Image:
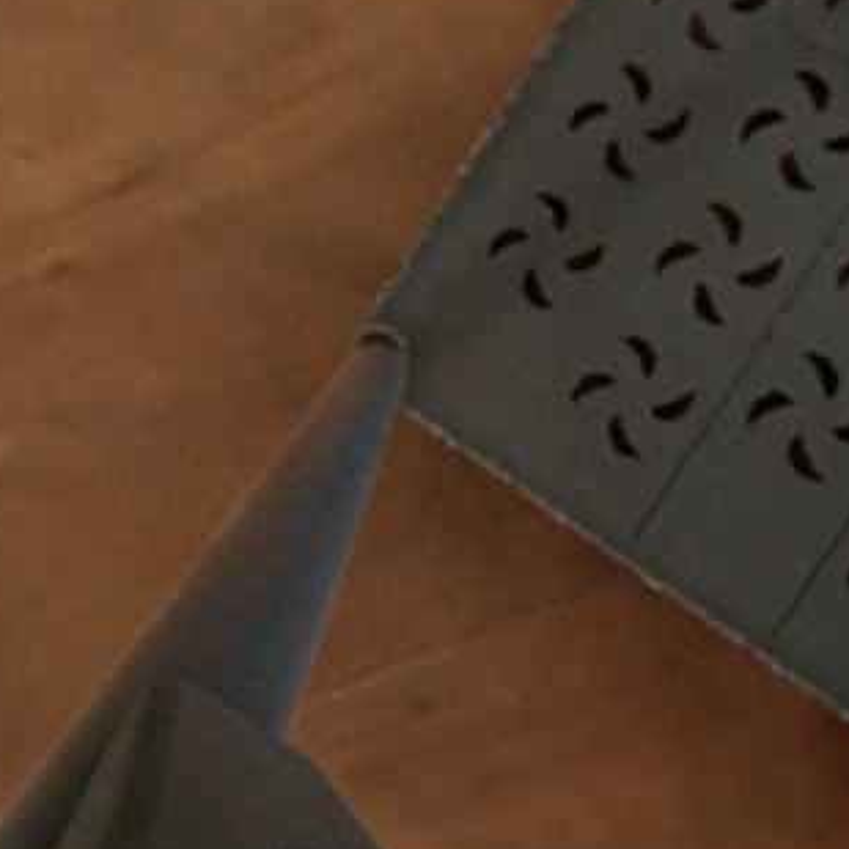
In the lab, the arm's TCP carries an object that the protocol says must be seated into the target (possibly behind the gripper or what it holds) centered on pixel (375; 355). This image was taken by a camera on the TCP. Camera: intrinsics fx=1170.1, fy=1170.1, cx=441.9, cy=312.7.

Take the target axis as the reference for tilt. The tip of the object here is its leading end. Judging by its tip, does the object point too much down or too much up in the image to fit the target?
up
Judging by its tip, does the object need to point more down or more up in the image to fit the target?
down
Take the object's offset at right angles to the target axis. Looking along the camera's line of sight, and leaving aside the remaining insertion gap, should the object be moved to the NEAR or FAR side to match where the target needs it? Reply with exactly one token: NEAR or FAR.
FAR
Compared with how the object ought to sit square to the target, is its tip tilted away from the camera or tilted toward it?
Away from the camera
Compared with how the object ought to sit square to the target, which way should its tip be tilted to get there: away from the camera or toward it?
Toward it
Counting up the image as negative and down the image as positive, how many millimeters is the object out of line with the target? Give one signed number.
+2.7 mm
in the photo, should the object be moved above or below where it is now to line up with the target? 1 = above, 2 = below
1
